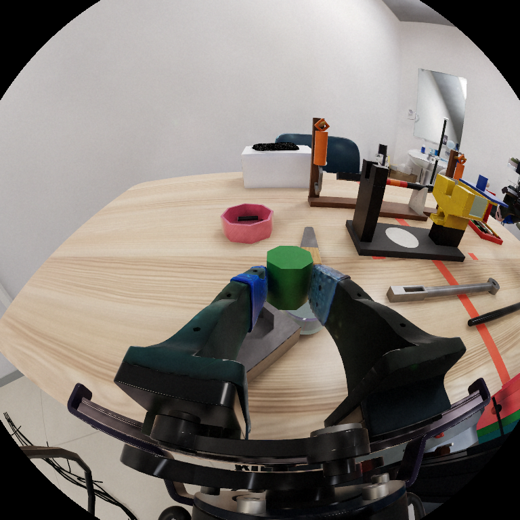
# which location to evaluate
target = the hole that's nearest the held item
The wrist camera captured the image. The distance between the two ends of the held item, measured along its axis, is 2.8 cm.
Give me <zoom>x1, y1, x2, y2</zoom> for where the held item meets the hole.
<zoom>220, 230, 390, 400</zoom>
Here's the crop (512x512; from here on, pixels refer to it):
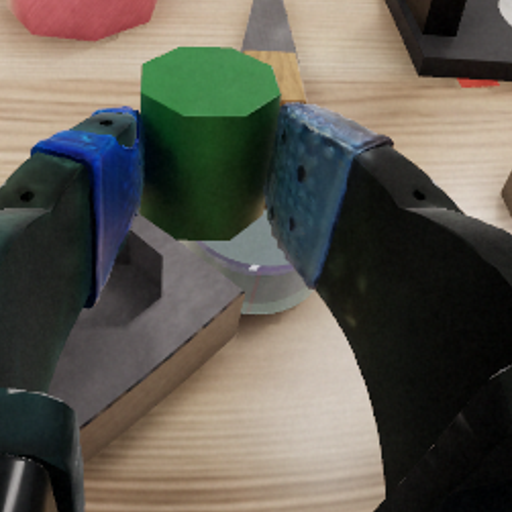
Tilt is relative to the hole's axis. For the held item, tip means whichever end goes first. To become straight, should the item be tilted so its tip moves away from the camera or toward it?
It should be tilted so its tip moves away from the camera.
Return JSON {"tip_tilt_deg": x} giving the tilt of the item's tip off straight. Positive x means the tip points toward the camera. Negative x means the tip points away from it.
{"tip_tilt_deg": 7}
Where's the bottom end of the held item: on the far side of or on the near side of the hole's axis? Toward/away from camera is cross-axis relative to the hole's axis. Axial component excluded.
near side
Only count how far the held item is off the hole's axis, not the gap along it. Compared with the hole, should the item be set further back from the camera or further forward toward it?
Further back
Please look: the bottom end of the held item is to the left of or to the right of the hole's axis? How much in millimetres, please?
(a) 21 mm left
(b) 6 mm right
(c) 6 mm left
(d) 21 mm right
d
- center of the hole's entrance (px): [101, 274]
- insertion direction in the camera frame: [0.03, 0.79, 0.62]
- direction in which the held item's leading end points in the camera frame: [0.01, 0.85, 0.52]
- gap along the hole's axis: 30 mm
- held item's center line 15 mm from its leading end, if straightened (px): [205, 144]
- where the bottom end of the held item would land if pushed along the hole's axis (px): [192, 283]
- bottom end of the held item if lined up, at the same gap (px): [93, 189]
